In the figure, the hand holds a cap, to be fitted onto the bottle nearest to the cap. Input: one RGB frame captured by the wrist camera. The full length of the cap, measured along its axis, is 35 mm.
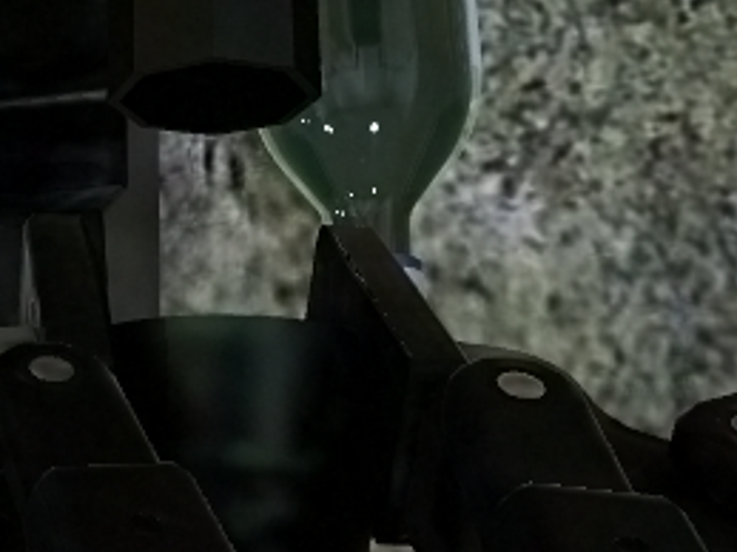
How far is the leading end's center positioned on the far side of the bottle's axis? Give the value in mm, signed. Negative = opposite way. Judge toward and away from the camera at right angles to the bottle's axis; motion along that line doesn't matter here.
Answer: -2

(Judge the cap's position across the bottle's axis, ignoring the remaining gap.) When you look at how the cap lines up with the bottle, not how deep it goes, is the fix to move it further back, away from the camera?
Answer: Yes

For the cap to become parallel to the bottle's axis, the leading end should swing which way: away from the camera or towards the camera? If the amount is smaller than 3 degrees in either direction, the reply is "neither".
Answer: neither

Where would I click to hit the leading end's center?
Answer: (217, 343)

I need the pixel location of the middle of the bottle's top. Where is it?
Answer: (212, 99)

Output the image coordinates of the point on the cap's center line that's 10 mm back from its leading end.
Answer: (220, 433)

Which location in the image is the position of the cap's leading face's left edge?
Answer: (81, 344)

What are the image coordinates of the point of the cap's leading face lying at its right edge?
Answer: (359, 343)

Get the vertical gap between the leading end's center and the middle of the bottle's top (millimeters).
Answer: 30

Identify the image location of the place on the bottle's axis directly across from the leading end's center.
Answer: (217, 346)

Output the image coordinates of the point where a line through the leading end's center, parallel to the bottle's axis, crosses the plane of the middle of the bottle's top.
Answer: (212, 94)

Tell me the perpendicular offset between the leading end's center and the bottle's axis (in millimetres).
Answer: 2
